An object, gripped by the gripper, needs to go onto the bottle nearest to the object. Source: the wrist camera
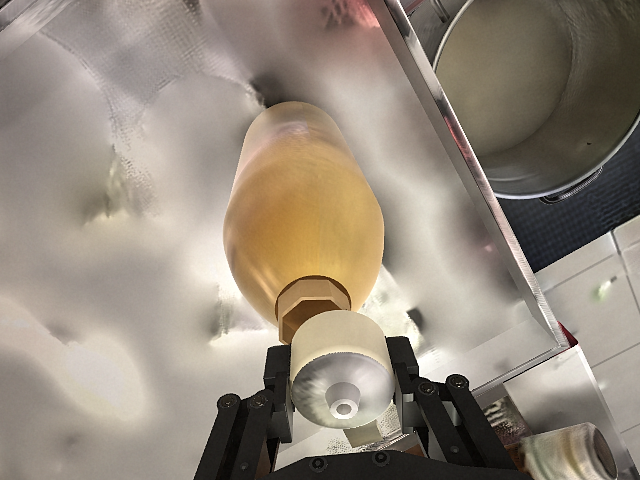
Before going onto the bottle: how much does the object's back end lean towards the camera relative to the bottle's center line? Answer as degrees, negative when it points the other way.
1

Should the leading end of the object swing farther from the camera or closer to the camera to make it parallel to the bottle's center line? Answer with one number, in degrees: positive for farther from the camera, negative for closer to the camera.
-1

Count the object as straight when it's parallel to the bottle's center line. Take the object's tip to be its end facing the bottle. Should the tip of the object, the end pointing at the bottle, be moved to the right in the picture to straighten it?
No

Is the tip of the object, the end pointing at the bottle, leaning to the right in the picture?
Yes

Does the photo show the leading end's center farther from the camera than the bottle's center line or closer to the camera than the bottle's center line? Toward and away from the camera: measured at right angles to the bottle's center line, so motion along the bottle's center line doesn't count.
Farther
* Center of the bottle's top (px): [315, 327]
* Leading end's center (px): [338, 348]
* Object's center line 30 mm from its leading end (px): [343, 406]
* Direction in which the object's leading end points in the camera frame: [-0.01, -0.43, 0.90]
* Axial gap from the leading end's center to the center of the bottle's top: 11 mm
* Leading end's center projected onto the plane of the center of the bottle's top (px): [335, 331]
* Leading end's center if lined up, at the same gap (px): [317, 344]
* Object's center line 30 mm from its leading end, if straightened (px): [351, 407]
